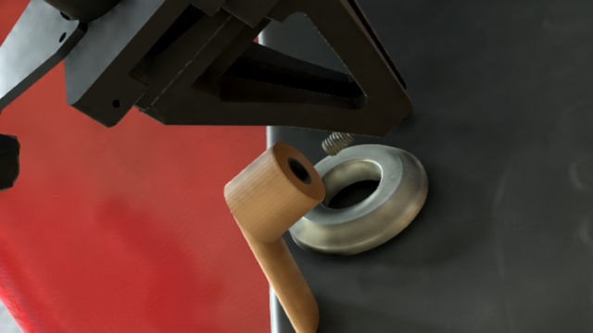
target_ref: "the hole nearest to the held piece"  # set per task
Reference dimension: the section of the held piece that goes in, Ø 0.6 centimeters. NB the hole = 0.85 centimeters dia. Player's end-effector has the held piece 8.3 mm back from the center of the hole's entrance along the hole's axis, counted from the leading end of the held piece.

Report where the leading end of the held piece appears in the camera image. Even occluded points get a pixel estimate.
[327, 150]
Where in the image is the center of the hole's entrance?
[299, 170]
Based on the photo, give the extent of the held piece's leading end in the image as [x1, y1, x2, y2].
[320, 142, 333, 157]
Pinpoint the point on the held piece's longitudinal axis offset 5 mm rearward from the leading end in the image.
[339, 139]
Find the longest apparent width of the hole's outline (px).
28 px
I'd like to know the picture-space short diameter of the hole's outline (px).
11 px
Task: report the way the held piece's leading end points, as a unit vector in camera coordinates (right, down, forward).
[-0.72, 0.62, 0.30]
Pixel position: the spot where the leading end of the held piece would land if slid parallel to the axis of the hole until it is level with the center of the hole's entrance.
[308, 166]
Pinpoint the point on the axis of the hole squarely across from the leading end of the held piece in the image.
[318, 154]
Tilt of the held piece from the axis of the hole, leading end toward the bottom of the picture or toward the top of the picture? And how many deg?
0°
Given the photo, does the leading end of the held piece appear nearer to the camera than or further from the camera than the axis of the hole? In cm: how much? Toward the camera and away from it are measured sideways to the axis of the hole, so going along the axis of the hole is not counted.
further, 0.77 cm
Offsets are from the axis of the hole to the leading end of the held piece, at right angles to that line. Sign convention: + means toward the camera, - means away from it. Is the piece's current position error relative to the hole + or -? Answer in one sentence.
The error is -.
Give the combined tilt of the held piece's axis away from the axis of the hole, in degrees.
5°
